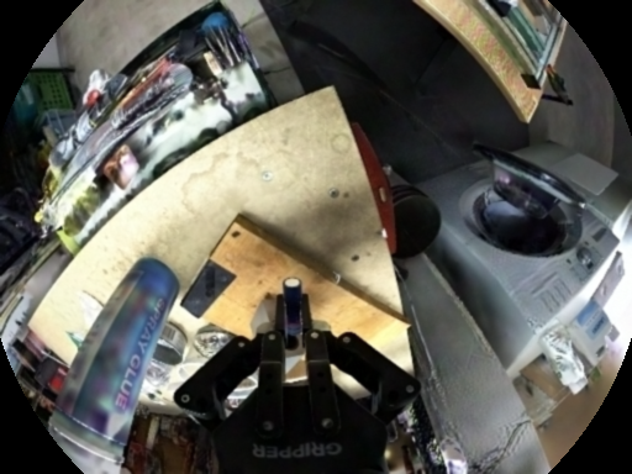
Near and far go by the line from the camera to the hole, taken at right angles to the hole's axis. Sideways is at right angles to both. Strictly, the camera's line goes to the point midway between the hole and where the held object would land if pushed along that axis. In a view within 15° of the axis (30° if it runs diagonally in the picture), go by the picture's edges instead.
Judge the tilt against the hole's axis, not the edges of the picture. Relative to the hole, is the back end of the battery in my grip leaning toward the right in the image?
No
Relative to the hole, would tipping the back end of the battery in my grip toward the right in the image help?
Yes
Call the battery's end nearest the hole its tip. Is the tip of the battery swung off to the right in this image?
Yes.
